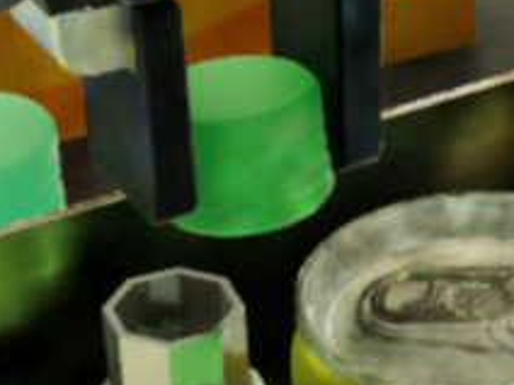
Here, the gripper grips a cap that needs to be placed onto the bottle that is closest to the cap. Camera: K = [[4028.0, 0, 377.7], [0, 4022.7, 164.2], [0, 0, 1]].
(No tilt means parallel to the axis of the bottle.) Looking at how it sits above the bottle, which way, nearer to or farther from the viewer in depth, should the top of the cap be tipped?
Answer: Toward the viewer
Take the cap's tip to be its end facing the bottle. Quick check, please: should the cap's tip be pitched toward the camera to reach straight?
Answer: No
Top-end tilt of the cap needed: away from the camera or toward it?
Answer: The top end needs tilting 8° toward the camera.
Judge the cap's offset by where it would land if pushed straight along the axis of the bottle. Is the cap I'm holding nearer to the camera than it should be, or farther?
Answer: It's farther than it should be.
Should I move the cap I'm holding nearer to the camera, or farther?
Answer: I should move it nearer.
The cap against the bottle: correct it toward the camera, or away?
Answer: toward the camera
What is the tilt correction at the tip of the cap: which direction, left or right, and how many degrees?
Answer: Left, 3°
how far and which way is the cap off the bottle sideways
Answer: 11.7 mm right
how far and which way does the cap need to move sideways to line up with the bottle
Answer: 11.7 mm left
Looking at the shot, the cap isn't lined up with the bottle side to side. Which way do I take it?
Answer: Left
